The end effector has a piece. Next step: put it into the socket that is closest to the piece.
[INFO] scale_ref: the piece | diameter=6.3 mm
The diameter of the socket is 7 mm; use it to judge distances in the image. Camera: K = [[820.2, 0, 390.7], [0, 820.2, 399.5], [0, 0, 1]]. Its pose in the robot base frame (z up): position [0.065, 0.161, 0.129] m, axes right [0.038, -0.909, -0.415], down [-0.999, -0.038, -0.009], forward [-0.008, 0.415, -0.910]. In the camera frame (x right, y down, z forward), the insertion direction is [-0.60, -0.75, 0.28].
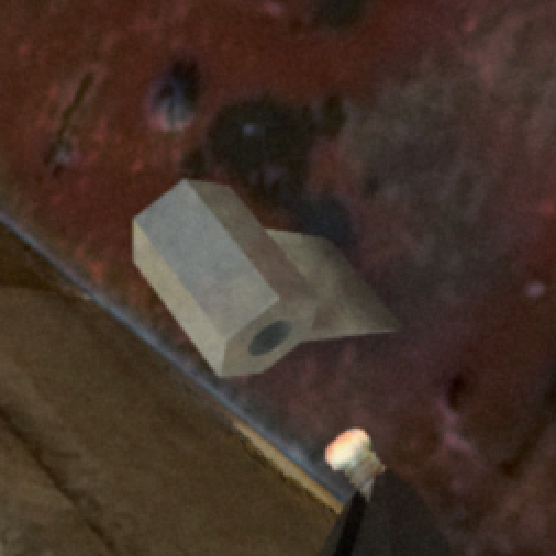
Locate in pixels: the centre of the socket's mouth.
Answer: (270, 338)
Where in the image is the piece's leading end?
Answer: (339, 438)
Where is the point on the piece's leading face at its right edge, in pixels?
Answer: (358, 423)
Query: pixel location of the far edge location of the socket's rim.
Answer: (276, 346)
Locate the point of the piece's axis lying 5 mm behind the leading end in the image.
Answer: (362, 467)
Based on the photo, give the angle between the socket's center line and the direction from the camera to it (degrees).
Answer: 65.1 degrees
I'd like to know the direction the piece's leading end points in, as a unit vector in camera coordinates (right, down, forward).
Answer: [-0.62, -0.77, 0.17]
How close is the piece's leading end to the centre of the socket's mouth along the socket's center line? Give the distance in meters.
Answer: 0.016 m
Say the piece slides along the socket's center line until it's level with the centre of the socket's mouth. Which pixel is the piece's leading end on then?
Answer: (270, 348)
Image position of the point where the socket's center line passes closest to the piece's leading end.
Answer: (341, 429)
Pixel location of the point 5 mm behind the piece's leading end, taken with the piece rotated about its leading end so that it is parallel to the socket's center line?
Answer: (361, 466)
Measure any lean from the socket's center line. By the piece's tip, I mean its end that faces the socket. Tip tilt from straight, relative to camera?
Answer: 6.6° toward the camera.
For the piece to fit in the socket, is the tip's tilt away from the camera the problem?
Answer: No
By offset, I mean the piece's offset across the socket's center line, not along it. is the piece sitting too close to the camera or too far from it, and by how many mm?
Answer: too far from the camera, 3 mm
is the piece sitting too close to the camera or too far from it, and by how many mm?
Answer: too far from the camera, 3 mm
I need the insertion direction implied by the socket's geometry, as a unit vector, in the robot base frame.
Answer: [0.72, 0.69, 0.00]
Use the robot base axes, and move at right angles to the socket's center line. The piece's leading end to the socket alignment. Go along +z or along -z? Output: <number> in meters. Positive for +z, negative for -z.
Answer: 0.002
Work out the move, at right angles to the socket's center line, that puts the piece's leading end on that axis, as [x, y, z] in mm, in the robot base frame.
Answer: [1.3, -1.4, 2.2]
